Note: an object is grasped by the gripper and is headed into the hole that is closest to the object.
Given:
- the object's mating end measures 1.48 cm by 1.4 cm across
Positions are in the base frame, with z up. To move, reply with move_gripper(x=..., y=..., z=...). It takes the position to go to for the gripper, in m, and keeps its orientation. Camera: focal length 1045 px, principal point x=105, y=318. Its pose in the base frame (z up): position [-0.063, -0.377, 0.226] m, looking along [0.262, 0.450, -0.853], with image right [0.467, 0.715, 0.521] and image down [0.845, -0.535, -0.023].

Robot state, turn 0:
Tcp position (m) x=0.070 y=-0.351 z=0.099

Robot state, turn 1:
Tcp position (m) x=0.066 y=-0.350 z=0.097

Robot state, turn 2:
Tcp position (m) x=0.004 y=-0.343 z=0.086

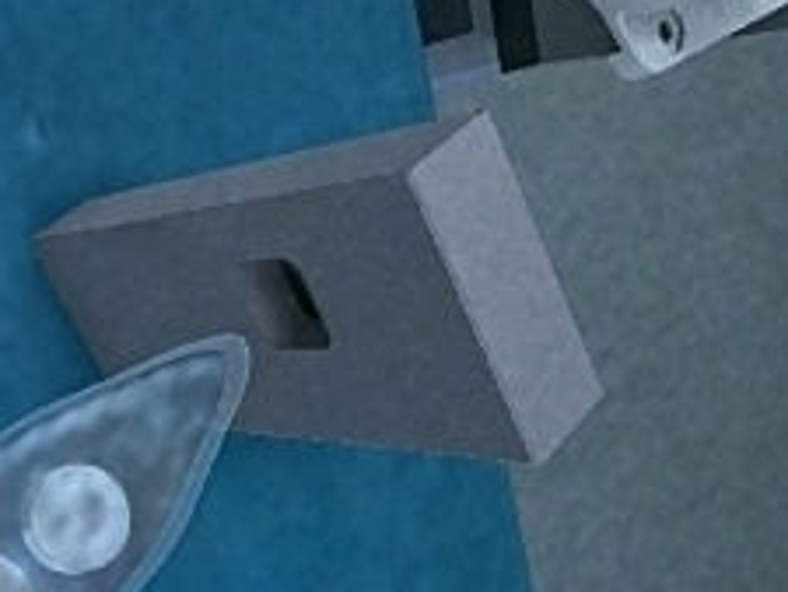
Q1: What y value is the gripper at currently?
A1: -0.343
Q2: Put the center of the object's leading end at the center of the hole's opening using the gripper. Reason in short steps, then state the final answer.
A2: Now at x=0.004 y=-0.343 z=0.086
Move by x=0.000 y=0.014 z=0.000
x: 0.004 + 0.000 = 0.004
y: -0.343 + 0.014 = -0.329
z: 0.086 + 0.000 = 0.086
Final answer: move_gripper(x=0.004, y=-0.329, z=0.086)
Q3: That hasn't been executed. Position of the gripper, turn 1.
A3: x=0.066 y=-0.350 z=0.097
